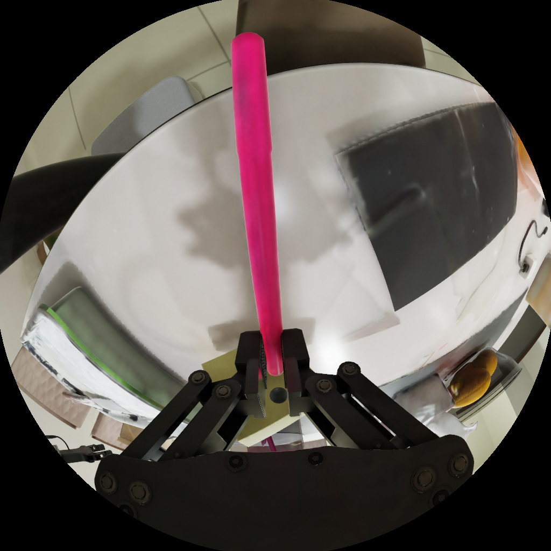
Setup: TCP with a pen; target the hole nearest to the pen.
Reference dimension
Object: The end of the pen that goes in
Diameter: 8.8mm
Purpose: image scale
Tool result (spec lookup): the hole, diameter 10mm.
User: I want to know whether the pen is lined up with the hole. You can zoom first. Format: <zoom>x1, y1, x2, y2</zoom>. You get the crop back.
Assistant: <zoom>230, 340, 330, 440</zoom>
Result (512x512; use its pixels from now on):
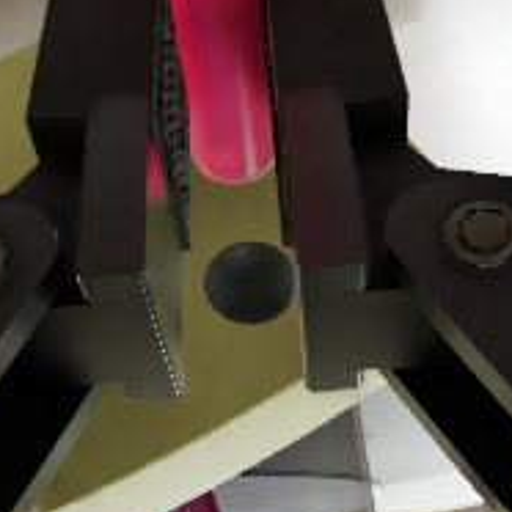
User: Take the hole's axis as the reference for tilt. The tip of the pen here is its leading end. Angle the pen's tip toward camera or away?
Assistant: away
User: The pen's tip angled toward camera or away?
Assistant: toward
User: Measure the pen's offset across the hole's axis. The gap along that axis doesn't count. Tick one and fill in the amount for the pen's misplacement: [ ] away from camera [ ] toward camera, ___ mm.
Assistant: Away from camera, 3.9 mm
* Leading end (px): (236, 156)
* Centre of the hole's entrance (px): (251, 282)
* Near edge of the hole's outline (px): (256, 321)
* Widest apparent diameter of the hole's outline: 87 px
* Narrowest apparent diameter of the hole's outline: 76 px
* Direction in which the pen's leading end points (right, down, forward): [0.06, 0.88, 0.48]
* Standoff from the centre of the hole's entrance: 25.3 mm
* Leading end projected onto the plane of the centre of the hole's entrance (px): (249, 252)
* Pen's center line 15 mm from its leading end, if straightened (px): (226, 76)
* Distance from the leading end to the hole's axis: 3.9 mm
